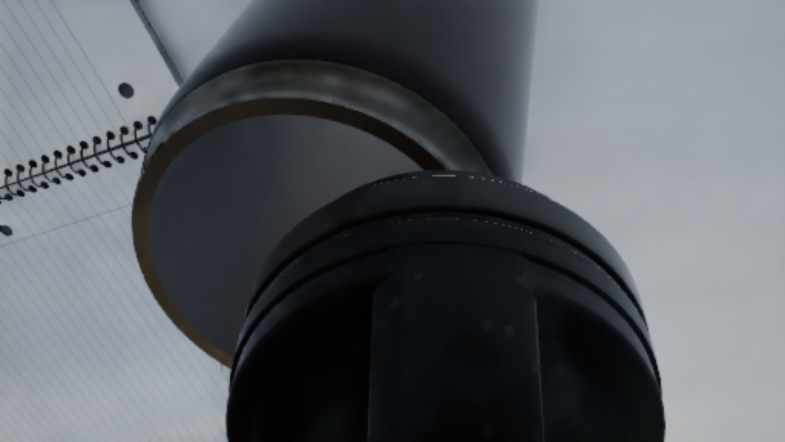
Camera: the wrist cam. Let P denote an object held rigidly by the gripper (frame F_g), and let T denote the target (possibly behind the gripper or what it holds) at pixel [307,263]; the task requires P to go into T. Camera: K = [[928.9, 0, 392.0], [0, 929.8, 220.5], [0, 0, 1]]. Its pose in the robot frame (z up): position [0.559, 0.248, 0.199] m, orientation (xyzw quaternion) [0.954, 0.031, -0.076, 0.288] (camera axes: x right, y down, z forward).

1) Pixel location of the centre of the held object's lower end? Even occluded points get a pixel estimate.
[442, 314]
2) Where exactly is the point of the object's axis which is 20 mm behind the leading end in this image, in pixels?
[442, 384]
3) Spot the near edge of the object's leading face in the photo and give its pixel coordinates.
[492, 175]
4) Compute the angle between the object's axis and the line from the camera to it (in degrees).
41
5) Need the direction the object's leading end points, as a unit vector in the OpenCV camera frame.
[0.05, -0.57, 0.82]
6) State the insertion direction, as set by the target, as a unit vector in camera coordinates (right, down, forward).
[0.16, -0.54, 0.82]
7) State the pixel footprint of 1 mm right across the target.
4.7
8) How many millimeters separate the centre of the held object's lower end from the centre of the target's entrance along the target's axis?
6.4 mm
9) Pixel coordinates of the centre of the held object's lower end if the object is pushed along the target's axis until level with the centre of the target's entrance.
[446, 295]
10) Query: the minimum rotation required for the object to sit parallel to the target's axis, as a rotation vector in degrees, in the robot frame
[-1, -7, 0]
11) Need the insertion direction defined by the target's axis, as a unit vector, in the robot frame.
[0.00, 0.00, -1.00]
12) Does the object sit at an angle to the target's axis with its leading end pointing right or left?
Left
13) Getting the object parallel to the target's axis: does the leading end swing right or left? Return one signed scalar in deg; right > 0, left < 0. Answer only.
7
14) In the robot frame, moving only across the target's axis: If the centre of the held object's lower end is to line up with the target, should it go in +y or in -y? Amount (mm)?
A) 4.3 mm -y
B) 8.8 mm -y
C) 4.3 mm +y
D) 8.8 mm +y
C
